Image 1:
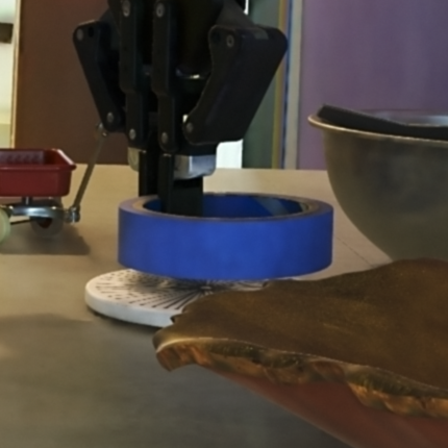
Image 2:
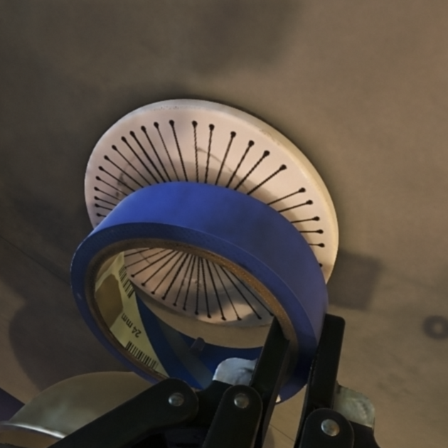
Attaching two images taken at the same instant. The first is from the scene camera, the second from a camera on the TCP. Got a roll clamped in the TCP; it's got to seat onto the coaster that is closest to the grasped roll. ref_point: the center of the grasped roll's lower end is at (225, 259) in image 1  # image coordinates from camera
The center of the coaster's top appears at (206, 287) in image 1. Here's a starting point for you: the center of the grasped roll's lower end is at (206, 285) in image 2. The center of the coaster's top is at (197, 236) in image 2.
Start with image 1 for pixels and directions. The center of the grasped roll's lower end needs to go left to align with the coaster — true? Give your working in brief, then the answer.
Leading end at (225, 259), coaster at (206, 287)
Gap along the axis ≈ 9.8 mm
Pushed straight on, it lands at (224, 281)
Its miss has a component of 17.3 px right
Scale that way ≈ 2.29 px/mm
Offset = 17.3 / 2.29 = 7.6 mm
Answer: yes
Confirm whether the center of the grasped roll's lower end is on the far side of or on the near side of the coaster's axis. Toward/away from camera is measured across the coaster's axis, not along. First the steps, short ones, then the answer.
Image 1: leading end at (225, 259), coaster at (206, 287)
Image 2: leading end at (206, 285), coaster at (197, 236)
Let g be the gap along the axis, d the offset away from image 1's camera, and s the offset to the right in image 1
s ≈ 7.5 mm
In image 1 it looks 12.7 mm out along the axis: 0.98 g + 0.2 d = 12.7
In image 2 it looks 13.3 mm across the axis (right is positive): 0.97 d - 0.23 s = 13.3
Solving: g = 9.8 mm, d = 15.5 mm
Answer: far side
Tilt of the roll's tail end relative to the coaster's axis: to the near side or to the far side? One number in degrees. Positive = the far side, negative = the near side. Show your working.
If it were straight, the roll would be seen about 80° from end-on
It's seen about 80° from end-on
Its tail end leans 80 - 80 = 0°
Answer: 0
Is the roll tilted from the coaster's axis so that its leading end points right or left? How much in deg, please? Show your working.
Leading end at (225, 259)
20 mm back along its center line: (225, 214)
If it were straight, that would be at (227, 214)
The difference has a component of 1.4 px left
At about 2.27 px/mm, that's 1.4 / 2.27 = 0.6 mm
Its tail end leans asin(0.6 / 20) = 2° that way, so its leading end points right
Answer: right, 2°
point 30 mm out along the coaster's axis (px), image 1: (209, 219)
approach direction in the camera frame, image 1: [-0.04, 1.00, 0.08]
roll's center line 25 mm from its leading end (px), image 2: (183, 330)
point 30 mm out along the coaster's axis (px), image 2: (166, 287)
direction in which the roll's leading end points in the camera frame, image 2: [0.38, -0.63, 0.67]
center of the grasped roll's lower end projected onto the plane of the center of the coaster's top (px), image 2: (215, 269)
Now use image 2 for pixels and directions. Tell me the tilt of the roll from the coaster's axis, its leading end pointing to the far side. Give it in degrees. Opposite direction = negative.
2
